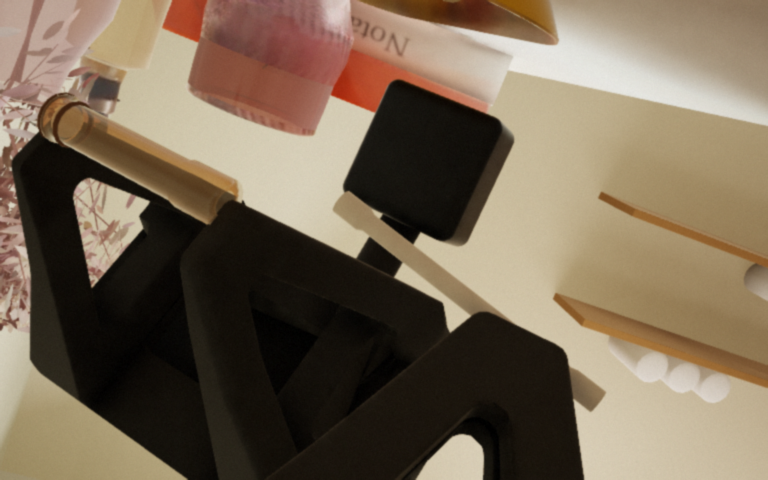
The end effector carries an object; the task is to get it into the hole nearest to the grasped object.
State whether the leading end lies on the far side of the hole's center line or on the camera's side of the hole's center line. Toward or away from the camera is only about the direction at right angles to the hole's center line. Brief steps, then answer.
Leading end at [340, 200], hole at [224, 203]
Gap along the axis ≈ 21.4 mm
Pushed straight in, it lands at [238, 158]
Its miss has a component of 5.6 px towards the camera
Scale that way ≈ 3.45 px/mm
Offset = 5.6 / 3.45 = 1.6 mm
Answer: camera's side

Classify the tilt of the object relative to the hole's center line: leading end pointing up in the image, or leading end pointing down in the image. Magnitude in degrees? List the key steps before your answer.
Leading end at [340, 200]
50 mm back along its center line: [598, 402]
If it were straight, that would be at [643, 326]
The difference has a component of 88.5 px down in the image
At about 7.11 px/mm, that's 88.5 / 7.11 = 12.4 mm
Its back end leans asin(12.4 / 50) = 14° that way, so its leading end points up in the image
Answer: 14° up

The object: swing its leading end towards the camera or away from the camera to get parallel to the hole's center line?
away

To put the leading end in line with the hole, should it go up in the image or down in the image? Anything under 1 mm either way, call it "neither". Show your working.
Leading end at [340, 200], hole at [224, 203]
Gap along the axis ≈ 21.4 mm
Pushed straight in, it lands at [238, 158]
Its miss has a component of 46.8 px up in the image
Scale that way ≈ 5.82 px/mm
Offset = 46.8 / 5.82 = 8.0 mm
Answer: down

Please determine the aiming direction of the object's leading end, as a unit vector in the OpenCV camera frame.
[-0.77, -0.60, 0.22]

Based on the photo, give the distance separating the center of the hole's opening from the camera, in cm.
14.3 cm
